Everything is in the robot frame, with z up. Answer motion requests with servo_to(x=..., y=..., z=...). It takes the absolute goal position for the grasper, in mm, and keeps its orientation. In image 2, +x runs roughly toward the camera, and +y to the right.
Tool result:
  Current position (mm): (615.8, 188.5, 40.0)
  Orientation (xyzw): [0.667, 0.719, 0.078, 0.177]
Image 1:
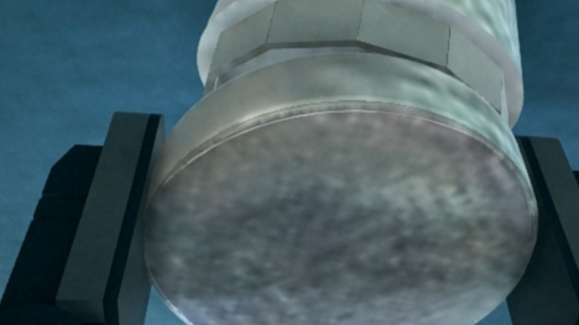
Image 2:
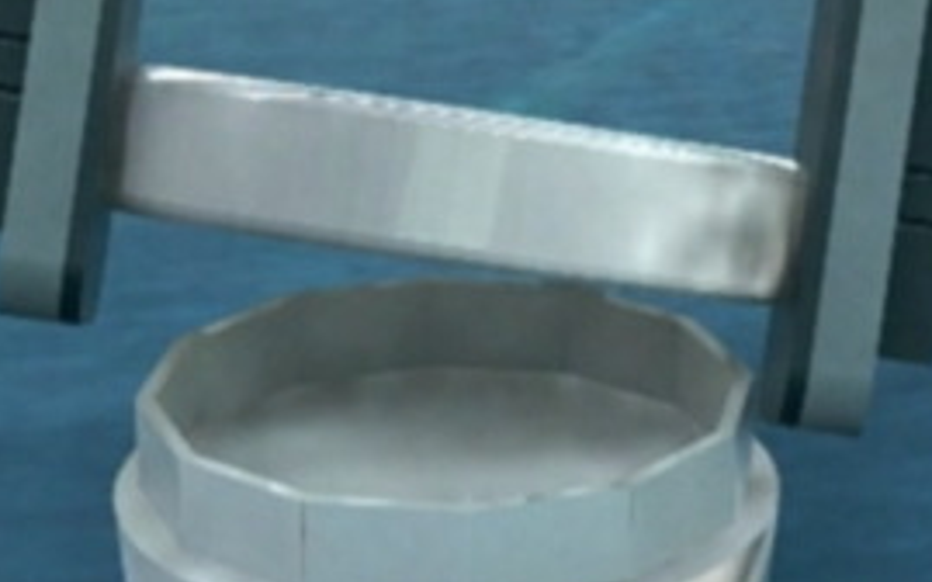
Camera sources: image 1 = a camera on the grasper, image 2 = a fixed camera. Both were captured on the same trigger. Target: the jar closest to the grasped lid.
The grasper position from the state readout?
(615.8, 188.5, 40.0)
